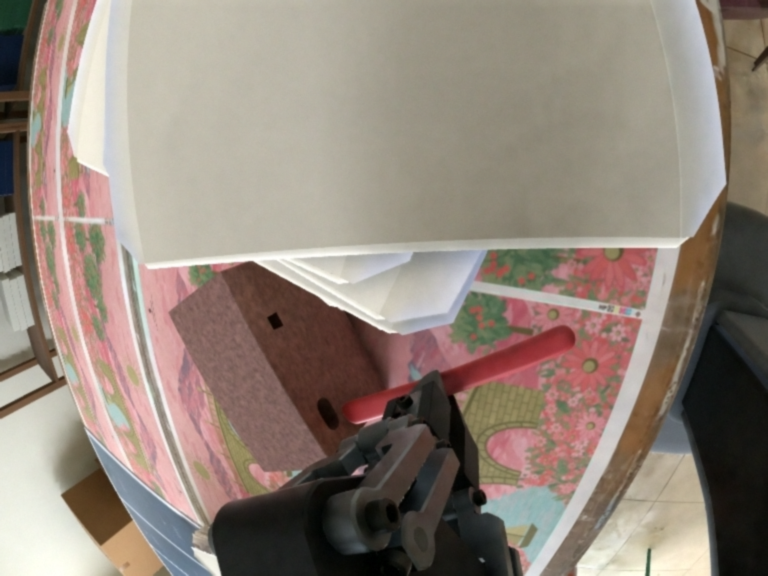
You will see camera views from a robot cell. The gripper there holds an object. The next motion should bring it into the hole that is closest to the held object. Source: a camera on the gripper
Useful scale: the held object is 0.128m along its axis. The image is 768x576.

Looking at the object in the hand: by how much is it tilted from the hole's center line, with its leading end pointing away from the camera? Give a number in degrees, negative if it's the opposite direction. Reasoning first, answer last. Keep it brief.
If it were straight, the object would be seen about 51° from end-on
It's seen about 46° from end-on
Its back end leans 51 - 46 = 5° toward the camera, so its leading end points away from the camera
Final answer: 5

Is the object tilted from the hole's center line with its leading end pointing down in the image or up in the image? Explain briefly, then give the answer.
Leading end at (345, 415)
50 mm back along its center line: (417, 393)
If it were straight, that would be at (423, 396)
The difference has a component of 4.7 px up in the image
At about 2.04 px/mm, that's 4.7 / 2.04 = 2.3 mm
Its back end leans asin(2.3 / 50) = 3° that way, so its leading end points down in the image
Final answer: Down

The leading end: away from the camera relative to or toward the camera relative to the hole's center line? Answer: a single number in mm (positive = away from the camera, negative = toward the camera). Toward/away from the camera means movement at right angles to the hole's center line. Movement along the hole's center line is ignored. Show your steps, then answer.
Leading end at (345, 415), hole at (328, 413)
Gap along the axis ≈ 4.1 mm
Pushed straight in, it lands at (339, 416)
Its miss has a component of 10.6 px away from the camera
Scale that way ≈ 1.17 px/mm
Offset = 10.6 / 1.17 = 9.1 mm
Final answer: 9.1
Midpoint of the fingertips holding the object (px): (439, 382)
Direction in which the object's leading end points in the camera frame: [-0.75, 0.42, 0.51]
